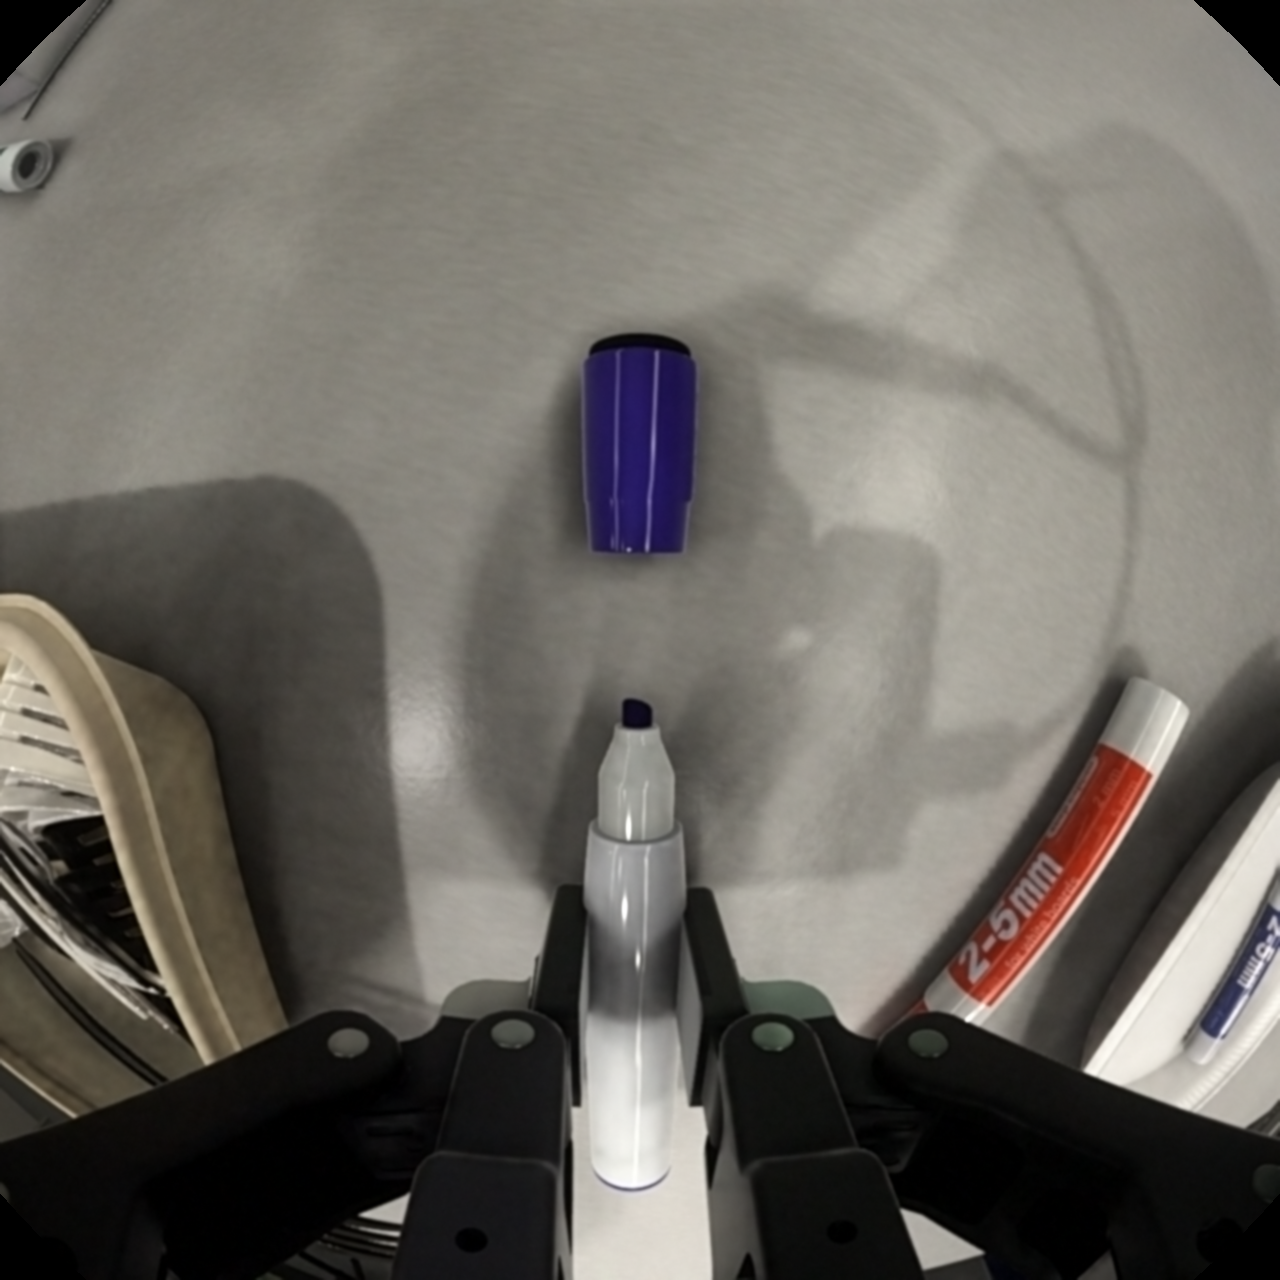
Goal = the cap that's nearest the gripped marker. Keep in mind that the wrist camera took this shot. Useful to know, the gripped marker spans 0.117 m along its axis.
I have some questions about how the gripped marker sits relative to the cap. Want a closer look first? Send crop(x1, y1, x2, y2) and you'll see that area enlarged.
crop(340, 400, 820, 880)
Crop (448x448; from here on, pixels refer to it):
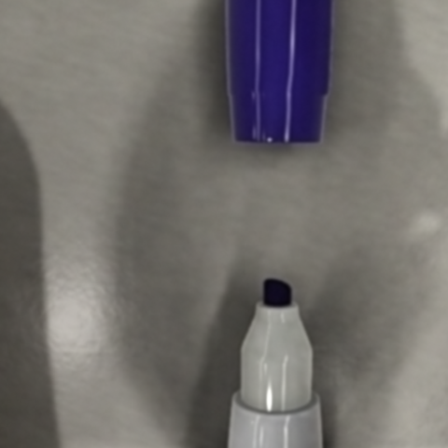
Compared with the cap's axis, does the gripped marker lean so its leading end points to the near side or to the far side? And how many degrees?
4° to the far side
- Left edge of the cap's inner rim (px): [239, 142]
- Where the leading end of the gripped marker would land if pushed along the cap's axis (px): [276, 142]
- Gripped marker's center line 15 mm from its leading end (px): [274, 363]
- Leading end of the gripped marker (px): [275, 277]
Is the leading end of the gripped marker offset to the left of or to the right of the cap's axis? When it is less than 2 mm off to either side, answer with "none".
none
